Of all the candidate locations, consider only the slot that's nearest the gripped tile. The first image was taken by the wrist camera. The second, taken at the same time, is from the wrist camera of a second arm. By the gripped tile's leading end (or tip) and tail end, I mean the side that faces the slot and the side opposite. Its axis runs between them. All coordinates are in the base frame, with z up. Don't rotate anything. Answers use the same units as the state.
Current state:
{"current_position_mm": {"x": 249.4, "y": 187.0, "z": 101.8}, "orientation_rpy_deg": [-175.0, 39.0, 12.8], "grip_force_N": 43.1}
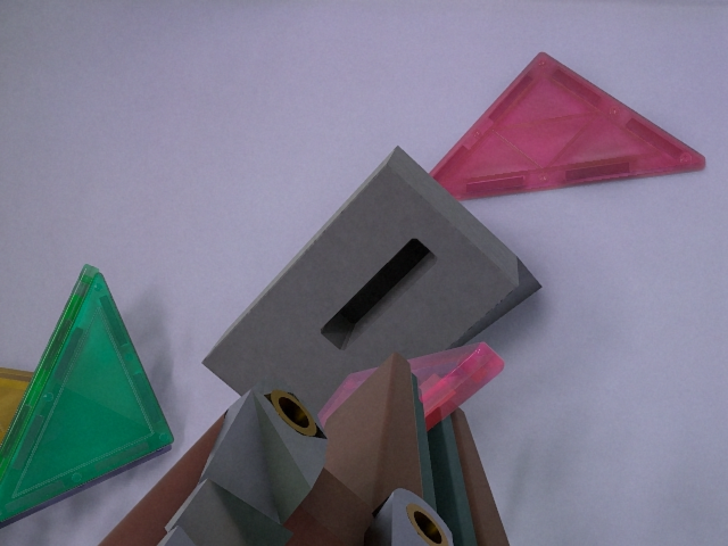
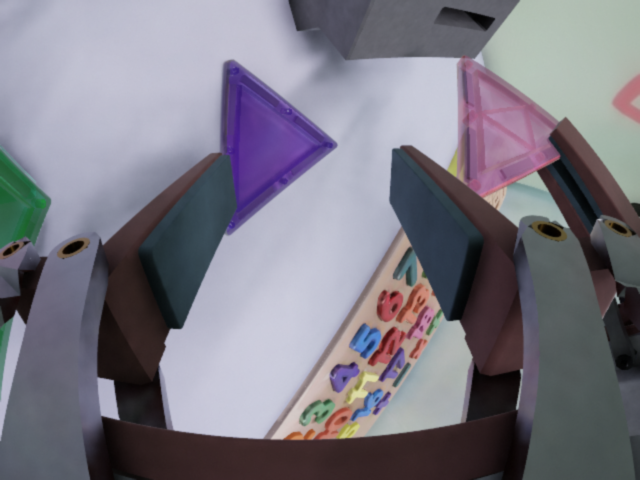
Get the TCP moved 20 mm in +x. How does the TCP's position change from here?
{"x": 20.0, "y": 0.0, "z": 0.0}
